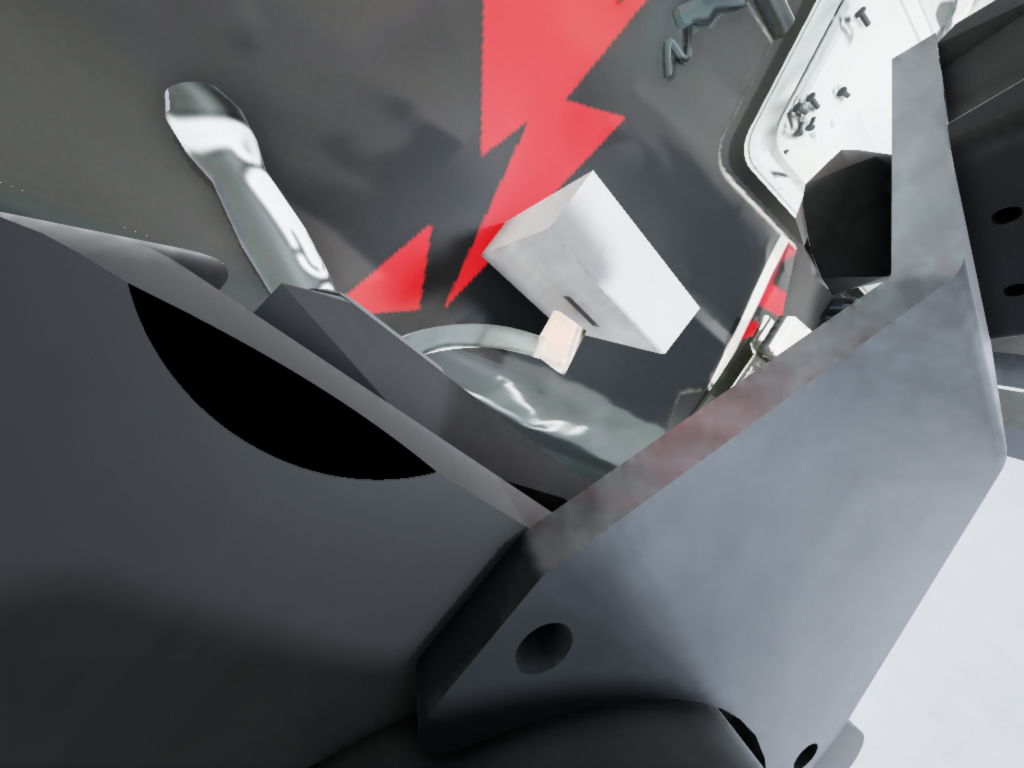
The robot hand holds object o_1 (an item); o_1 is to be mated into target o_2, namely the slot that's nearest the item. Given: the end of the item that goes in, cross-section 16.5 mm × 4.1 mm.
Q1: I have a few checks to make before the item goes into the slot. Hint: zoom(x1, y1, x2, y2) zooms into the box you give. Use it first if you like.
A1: zoom(470, 290, 630, 450)
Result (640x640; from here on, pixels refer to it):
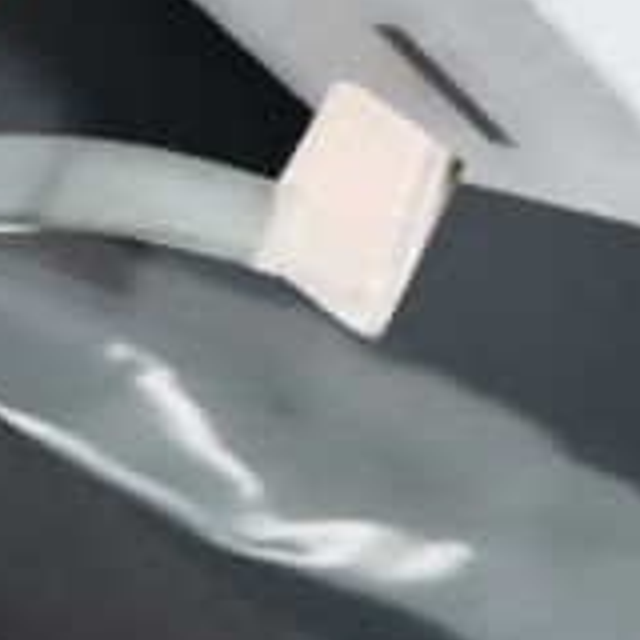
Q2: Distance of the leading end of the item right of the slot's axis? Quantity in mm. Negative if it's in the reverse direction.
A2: -0.3
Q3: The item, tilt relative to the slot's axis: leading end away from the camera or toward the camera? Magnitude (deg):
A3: 0°
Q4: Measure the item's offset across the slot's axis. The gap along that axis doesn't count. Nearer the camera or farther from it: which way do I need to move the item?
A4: Nearer the camera.
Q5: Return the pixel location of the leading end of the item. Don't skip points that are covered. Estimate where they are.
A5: (417, 122)
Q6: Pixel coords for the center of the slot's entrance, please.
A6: (447, 87)
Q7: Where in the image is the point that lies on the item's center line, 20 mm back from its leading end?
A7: (287, 290)
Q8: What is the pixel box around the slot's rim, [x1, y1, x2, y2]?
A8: [370, 24, 522, 149]
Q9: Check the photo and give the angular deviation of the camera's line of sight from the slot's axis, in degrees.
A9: 74
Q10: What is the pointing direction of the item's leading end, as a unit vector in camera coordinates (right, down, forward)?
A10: [0.61, -0.79, -0.01]
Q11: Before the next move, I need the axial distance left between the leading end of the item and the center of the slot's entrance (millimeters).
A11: 3.7
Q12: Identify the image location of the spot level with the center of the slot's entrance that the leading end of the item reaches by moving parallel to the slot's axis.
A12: (440, 91)
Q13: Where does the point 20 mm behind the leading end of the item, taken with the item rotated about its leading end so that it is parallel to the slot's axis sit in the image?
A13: (288, 291)
